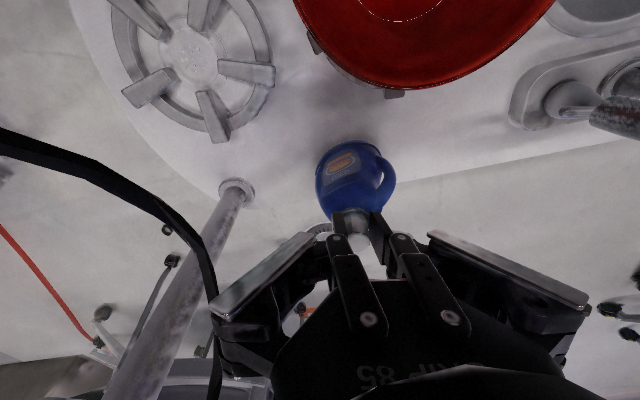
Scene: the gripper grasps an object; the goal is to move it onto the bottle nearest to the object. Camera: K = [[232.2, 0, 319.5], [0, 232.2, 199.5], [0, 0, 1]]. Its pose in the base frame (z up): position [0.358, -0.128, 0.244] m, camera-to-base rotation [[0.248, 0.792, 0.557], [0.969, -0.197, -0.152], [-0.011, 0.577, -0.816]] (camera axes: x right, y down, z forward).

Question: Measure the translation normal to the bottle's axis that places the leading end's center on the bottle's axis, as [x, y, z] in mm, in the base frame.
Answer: [2.0, 1.6, 0.0]

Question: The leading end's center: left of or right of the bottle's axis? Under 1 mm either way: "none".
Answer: left

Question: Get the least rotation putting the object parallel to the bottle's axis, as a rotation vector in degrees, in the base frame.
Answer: [-1, 0, 0]

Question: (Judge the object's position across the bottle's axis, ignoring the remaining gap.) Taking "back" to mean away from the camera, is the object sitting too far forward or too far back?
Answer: too far forward

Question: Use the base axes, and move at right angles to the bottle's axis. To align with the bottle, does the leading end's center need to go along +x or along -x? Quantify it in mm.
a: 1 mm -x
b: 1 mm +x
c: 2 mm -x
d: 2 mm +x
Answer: d

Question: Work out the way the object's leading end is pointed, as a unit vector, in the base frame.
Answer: [0.01, 0.03, -1.00]

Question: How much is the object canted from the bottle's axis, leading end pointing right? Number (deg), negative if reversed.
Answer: 1.5
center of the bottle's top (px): (354, 218)
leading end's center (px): (352, 220)
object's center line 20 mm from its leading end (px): (355, 238)
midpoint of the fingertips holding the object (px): (354, 223)
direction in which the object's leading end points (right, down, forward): [0.04, -0.58, 0.82]
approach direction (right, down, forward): [0.01, -0.58, 0.82]
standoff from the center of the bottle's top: 4 mm
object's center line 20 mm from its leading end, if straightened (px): (356, 238)
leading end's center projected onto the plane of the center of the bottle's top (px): (352, 216)
